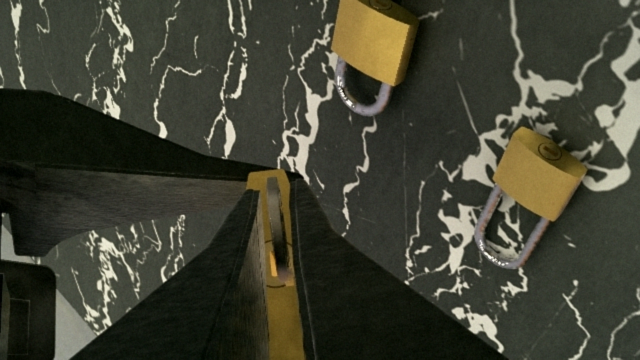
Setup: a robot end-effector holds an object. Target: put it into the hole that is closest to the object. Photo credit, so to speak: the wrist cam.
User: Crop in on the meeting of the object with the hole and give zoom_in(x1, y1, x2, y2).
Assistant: zoom_in(230, 240, 350, 360)
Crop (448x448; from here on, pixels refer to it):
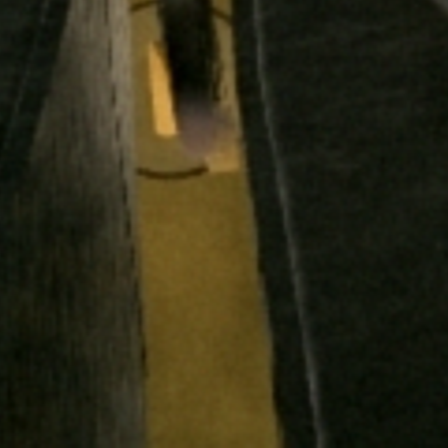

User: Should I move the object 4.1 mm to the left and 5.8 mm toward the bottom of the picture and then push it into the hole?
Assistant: No. That move goes the wrong way. Swing the object's back end 5° toward the bottom of the picture, pivoting on its leading end. Roll it 2° clockwise, as seen from its back end. Move the object 4.1 mm to the left and 5.8 mm toward the top of the picture. Then push it straight in.

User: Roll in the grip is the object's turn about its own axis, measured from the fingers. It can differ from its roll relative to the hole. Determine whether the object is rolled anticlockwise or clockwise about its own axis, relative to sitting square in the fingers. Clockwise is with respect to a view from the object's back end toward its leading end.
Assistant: anticlockwise

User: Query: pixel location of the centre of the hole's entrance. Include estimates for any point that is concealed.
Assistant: [170, 87]

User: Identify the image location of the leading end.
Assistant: [222, 147]

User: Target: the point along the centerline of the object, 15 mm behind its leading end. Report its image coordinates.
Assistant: [205, 73]

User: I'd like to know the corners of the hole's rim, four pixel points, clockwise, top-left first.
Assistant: [146, 41], [183, 37], [194, 132], [157, 137]

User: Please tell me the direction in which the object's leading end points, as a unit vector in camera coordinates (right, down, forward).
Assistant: [0.02, 0.39, 0.92]

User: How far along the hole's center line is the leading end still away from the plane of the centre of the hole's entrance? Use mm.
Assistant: Hard to tell from nearly end-on: about 6 to 26 mm. A side view would help.

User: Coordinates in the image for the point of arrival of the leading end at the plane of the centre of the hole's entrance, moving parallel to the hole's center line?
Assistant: [232, 177]

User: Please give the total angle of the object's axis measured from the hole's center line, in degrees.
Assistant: 5
